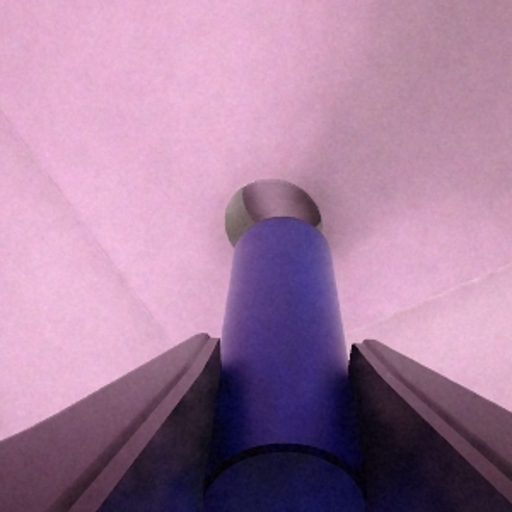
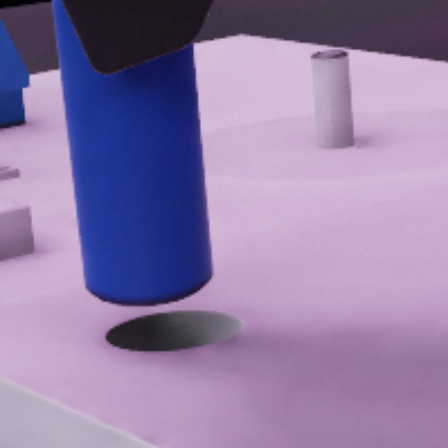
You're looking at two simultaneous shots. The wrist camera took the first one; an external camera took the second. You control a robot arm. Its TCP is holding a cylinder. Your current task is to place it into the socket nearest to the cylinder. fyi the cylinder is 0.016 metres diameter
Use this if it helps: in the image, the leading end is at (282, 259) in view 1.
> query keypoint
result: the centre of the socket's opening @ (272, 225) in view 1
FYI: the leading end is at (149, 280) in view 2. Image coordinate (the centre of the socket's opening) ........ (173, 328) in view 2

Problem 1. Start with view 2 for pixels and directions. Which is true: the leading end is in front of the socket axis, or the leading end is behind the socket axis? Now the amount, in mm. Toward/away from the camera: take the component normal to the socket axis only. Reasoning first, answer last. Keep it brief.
View 2: leading end at (149, 280), socket at (173, 328)
View 1: leading end at (282, 259), socket at (272, 225)
Let g be the gap along the axis, d the offset away from view 2's camera, and s the offset to the right in view 2
s ≈ -2.5 mm
In view 2 it looks 6.3 mm out along the axis: 0.96 g + 0.29 d = 6.3
In view 1 it looks 3.6 mm across the axis (right is positive): -0.93 d - 0.37 s = 3.6
Solving: g = 7.4 mm, d = -2.9 mm
Answer: In front, 2.9 mm
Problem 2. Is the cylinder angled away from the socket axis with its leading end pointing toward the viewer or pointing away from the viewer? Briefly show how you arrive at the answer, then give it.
If it were straight, the cylinder would be seen about 75° from end-on
It's seen about 65° from end-on
Its tail end leans 75 - 65 = 10° toward the viewer, so its leading end points away from the viewer
Answer: Away
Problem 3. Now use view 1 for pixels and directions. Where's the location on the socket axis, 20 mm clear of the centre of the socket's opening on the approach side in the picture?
(247, 284)
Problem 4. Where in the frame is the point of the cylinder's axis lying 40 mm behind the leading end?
(284, 443)
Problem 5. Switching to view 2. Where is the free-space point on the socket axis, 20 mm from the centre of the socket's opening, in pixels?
(159, 173)
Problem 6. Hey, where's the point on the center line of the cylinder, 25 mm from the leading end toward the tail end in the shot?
(129, 89)
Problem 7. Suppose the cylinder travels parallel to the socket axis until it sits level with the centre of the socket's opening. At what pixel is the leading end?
(155, 337)
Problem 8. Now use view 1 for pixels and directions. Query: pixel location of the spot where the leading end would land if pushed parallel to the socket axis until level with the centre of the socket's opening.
(289, 239)
